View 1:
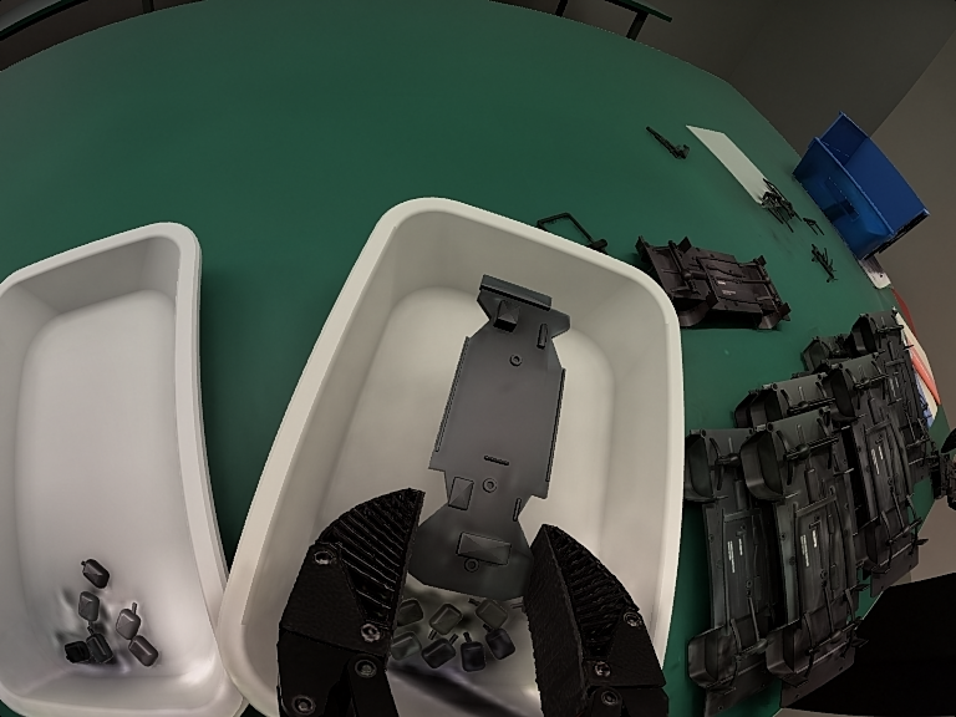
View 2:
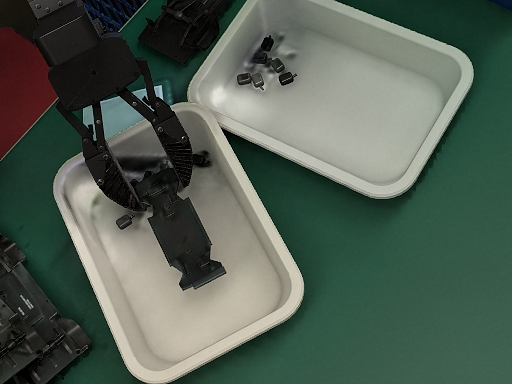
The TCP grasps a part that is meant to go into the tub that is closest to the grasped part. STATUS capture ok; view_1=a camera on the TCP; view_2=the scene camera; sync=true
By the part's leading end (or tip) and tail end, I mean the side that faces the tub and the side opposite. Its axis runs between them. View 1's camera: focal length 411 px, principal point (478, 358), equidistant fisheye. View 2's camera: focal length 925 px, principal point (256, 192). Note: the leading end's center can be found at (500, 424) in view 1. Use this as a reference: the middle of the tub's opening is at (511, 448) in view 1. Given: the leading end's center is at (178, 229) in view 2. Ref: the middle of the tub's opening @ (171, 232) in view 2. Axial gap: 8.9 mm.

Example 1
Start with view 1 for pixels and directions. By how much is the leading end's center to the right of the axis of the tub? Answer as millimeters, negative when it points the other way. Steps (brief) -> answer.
Leading end at (500, 424), tub at (511, 448)
Gap along the axis ≈ 8.9 mm
Pushed straight in, it lands at (494, 431)
Its miss has a component of 16.4 px to the left
Scale that way ≈ 2.31 px/mm
Offset = 16.4 / 2.31 = 7.1 mm
=> -7.1
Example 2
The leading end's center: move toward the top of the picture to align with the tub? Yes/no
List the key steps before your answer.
Leading end at (500, 424), tub at (511, 448)
Gap along the axis ≈ 8.9 mm
Pushed straight in, it lands at (494, 431)
Its miss has a component of 16.5 px toward the top of the picture
Scale that way ≈ 2.3 px/mm
Offset = 16.5 / 2.3 = 7.2 mm
=> no
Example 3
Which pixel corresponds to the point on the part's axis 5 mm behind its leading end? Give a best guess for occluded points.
(504, 421)
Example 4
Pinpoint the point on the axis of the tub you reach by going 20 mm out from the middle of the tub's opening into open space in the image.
(527, 435)
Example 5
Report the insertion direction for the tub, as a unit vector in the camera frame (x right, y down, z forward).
[-0.24, 0.45, 0.86]
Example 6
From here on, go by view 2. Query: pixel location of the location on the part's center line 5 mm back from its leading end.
(177, 226)
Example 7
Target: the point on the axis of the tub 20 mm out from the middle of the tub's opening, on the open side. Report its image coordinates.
(165, 224)
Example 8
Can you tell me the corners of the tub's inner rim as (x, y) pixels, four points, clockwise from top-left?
(54, 174), (194, 101), (302, 297), (144, 381)
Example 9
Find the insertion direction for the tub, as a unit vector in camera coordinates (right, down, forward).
[0.19, 0.42, 0.89]
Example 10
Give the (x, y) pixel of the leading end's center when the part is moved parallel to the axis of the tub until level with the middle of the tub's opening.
(180, 232)
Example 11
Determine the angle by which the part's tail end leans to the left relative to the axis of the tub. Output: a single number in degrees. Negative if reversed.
0
